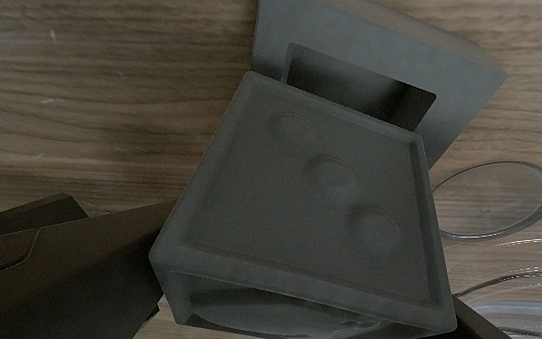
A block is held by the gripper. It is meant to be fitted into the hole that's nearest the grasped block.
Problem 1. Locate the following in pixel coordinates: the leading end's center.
(311, 163)

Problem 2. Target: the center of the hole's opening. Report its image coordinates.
(338, 133)

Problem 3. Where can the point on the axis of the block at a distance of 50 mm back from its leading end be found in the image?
(286, 307)

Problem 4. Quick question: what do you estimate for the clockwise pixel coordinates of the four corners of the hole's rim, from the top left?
(288, 40), (438, 95), (371, 193), (263, 162)

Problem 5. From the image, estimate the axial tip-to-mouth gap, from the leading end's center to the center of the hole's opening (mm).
20.9 mm

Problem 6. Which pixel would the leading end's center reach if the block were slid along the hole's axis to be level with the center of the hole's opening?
(317, 130)

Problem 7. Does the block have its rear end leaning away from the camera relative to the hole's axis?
Yes

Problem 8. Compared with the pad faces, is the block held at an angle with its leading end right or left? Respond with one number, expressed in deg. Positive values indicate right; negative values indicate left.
-1

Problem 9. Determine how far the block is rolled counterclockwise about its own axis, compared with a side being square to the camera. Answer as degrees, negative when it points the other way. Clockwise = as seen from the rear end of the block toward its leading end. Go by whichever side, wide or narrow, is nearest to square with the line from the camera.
-12

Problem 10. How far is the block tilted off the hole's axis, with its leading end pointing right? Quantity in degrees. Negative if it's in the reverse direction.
1

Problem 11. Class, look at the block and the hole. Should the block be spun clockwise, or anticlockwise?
anticlockwise

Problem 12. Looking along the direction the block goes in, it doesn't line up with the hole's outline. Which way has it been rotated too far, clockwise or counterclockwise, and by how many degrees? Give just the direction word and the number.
clockwise 3
